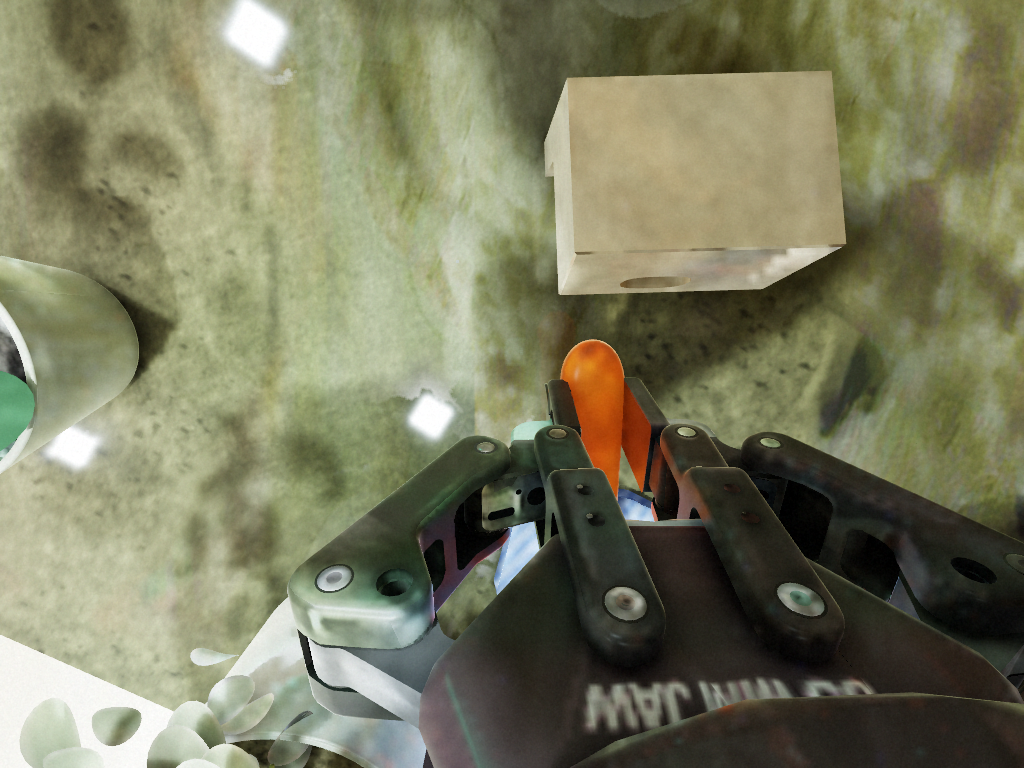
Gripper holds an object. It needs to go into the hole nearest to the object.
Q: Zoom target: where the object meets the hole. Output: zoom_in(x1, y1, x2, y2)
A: zoom_in(400, 180, 700, 480)
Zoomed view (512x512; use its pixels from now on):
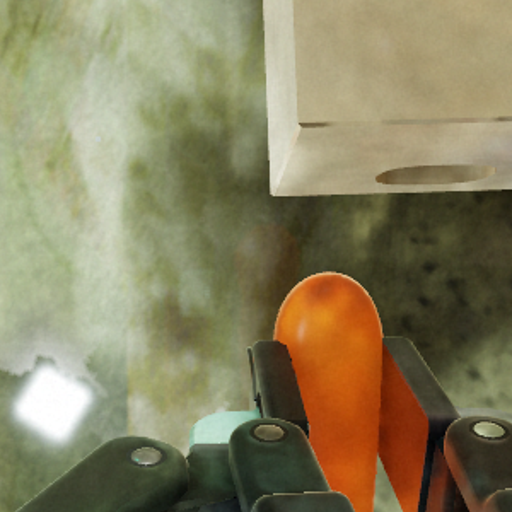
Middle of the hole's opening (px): (435, 175)
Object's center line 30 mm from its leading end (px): (332, 423)
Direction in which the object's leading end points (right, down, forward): [-0.04, -1.00, -0.01]
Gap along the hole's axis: 15.9 mm
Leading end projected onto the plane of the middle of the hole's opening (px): (323, 193)
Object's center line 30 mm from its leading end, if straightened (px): (333, 424)

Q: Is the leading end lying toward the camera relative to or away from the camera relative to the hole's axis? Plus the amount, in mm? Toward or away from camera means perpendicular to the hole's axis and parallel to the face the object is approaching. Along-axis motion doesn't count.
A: Away, 6.2 mm

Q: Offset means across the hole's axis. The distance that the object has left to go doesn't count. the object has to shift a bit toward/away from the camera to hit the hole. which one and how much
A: toward, 6.2 mm

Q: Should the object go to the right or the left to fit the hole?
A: It should go to the right.

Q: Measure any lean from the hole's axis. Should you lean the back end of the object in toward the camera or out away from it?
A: toward

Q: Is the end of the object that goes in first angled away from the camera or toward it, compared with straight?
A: toward
